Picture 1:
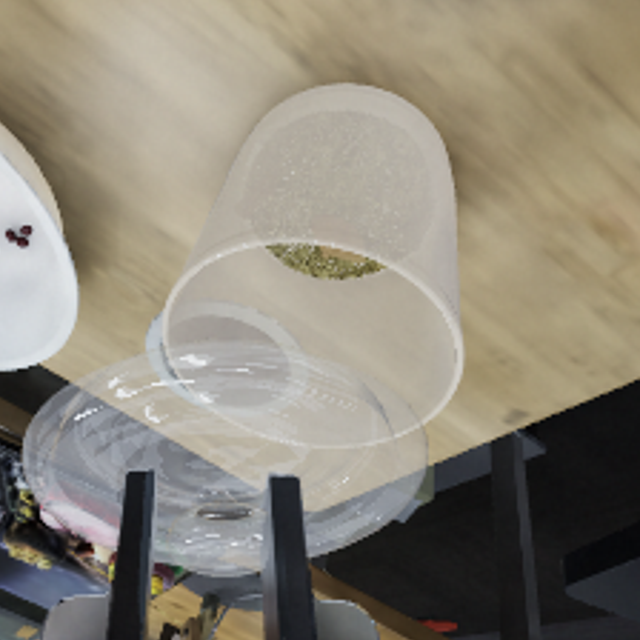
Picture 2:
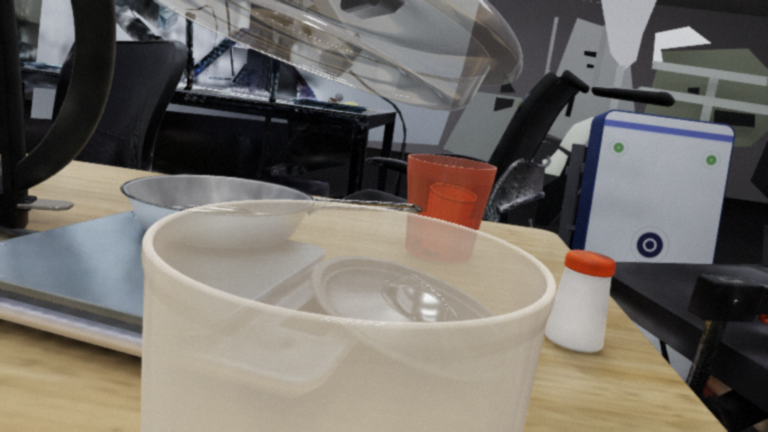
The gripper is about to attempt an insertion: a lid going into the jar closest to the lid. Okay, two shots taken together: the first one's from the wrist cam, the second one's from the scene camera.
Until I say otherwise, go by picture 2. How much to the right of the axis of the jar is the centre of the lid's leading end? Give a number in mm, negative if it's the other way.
-17.4
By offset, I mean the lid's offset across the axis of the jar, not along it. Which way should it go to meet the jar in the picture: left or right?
Right
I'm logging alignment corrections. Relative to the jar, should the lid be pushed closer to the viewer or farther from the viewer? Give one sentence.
It should be pushed closer to the viewer.
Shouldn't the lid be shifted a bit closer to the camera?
Yes
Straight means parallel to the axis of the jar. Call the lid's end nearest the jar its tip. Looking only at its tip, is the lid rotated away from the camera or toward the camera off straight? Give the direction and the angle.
Toward the camera, 5°
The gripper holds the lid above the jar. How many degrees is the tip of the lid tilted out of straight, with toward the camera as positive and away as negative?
+5°
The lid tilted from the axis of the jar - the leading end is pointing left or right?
left
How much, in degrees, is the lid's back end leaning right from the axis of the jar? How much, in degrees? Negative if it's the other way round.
13
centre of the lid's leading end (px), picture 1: (224, 441)
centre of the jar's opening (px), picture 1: (302, 361)
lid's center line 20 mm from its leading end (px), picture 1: (224, 515)
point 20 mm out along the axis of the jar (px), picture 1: (292, 414)
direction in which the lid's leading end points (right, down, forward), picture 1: [0.00, -0.77, 0.64]
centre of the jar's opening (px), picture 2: (355, 243)
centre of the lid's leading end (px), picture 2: (295, 50)
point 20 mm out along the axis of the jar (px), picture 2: (366, 155)
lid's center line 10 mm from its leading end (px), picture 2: (311, 4)
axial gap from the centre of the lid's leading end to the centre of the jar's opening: 40.1 mm
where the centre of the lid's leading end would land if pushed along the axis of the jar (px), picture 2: (279, 230)
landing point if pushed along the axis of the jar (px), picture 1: (256, 329)
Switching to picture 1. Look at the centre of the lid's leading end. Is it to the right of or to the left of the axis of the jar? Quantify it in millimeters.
15.4 mm left
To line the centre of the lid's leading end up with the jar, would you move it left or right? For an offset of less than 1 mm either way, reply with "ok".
right
